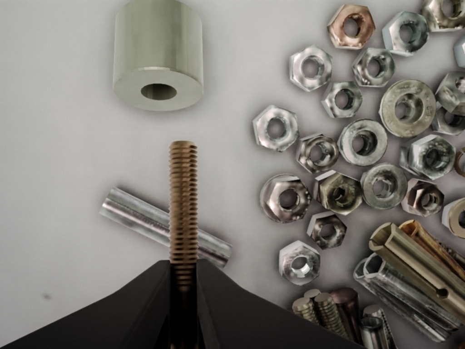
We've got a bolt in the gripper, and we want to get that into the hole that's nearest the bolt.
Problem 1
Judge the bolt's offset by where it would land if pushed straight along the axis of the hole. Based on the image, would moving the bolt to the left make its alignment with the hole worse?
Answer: No
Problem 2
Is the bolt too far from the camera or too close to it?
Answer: Too close to the camera, by 3.4 mm.
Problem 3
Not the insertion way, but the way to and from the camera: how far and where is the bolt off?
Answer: 3.4 mm too close to the camera
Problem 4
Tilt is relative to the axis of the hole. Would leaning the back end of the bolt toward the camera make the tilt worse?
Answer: No
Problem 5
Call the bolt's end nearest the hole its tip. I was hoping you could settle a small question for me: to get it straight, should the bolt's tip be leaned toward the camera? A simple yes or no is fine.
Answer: No
